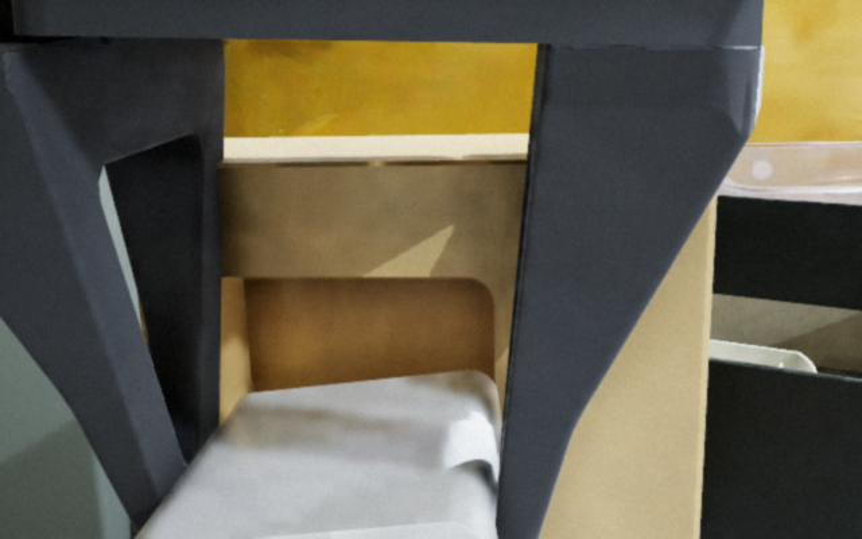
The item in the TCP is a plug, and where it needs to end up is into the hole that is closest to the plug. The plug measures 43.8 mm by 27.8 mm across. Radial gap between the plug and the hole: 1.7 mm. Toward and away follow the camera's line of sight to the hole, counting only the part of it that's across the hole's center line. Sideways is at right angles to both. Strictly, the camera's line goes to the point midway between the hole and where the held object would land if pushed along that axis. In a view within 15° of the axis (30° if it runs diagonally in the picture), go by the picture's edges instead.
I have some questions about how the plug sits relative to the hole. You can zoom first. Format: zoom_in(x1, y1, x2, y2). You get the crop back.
zoom_in(110, 9, 640, 539)
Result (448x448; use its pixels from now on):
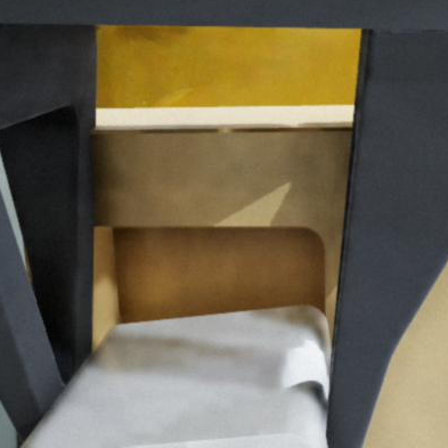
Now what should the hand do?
Roll the plug 6.8° clockwise, as seen from its back end. Shift the plug 0.90 cm to the left and 1.25 cm nearer to the camera. Then push it straight in.
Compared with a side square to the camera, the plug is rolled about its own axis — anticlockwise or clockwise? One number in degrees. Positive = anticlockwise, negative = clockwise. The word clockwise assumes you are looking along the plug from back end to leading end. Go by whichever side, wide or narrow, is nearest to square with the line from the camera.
26.2
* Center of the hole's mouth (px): (201, 304)
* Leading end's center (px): (222, 379)
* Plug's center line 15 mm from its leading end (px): (209, 416)
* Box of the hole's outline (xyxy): [74, 226, 326, 381]
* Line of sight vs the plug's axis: 26.6°
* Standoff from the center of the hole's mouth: 0.14 cm
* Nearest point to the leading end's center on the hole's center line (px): (200, 307)
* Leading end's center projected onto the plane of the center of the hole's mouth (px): (223, 376)
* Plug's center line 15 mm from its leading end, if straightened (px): (209, 417)
